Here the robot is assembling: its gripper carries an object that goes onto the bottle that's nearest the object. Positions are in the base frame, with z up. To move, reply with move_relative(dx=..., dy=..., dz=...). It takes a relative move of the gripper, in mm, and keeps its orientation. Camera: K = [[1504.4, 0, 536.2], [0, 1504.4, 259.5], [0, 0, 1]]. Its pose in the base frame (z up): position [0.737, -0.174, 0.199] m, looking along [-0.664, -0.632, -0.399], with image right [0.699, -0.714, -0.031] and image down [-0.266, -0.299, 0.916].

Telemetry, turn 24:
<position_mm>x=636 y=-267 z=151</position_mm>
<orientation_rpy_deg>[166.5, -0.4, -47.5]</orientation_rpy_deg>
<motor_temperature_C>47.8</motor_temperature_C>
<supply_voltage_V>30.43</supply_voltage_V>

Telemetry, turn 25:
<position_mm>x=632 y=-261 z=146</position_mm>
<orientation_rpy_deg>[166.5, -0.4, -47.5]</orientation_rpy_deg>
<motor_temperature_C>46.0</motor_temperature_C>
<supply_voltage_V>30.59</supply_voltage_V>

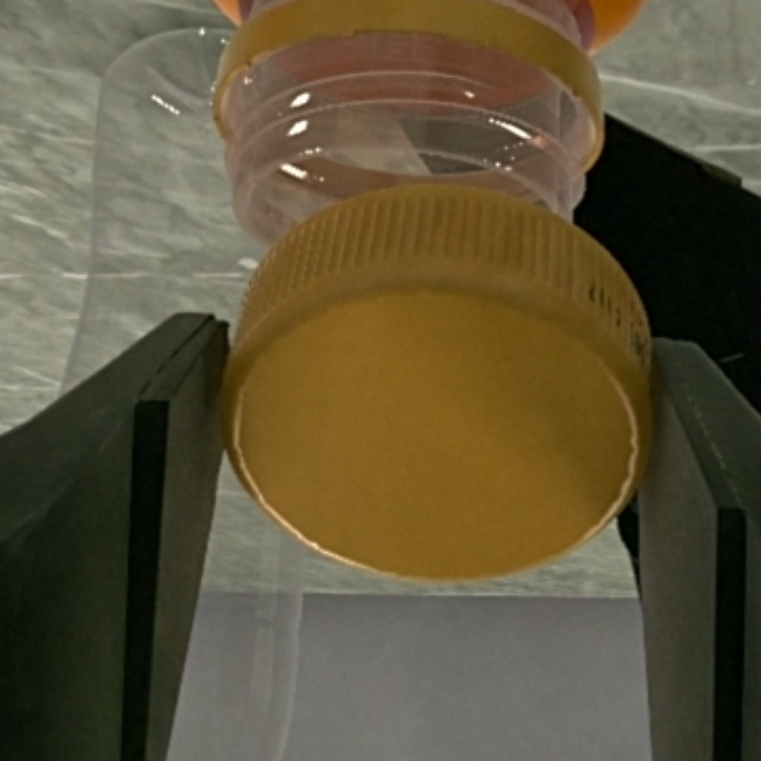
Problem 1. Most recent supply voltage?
30.59 V
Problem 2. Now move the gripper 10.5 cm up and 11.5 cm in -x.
move_relative(dx=-115, dy=0, dz=105)
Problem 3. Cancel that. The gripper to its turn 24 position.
move_relative(dx=4, dy=-6, dz=5)
